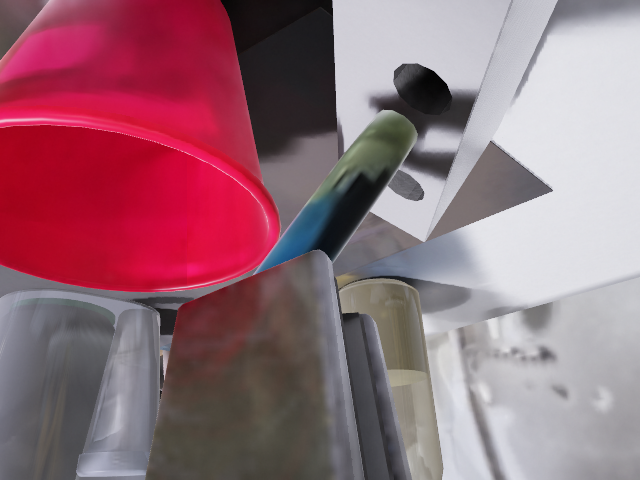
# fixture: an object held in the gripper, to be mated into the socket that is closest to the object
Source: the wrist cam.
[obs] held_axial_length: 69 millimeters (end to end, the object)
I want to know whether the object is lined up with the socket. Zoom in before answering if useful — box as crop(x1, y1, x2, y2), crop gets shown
crop(260, 0, 560, 300)
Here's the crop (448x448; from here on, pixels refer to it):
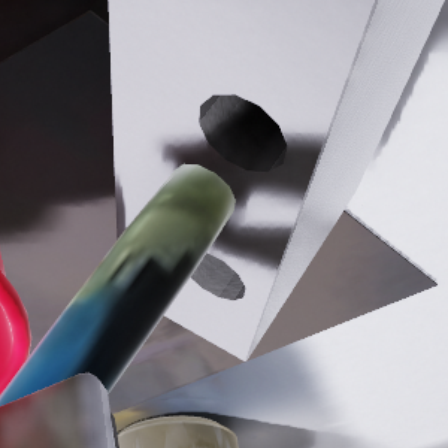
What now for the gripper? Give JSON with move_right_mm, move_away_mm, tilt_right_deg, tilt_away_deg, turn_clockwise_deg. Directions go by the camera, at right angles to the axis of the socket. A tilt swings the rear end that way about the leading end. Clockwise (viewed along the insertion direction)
{"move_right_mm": -0.4, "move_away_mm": -5.2, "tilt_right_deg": 0, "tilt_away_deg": 1, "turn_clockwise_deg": 0}
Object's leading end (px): (204, 190)
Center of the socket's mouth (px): (241, 134)
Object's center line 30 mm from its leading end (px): (79, 360)
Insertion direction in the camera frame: [0.56, -0.77, 0.30]
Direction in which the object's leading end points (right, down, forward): [0.56, -0.77, 0.31]
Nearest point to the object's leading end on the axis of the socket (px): (215, 169)
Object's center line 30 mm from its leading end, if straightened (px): (79, 360)
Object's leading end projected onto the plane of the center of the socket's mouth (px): (229, 156)
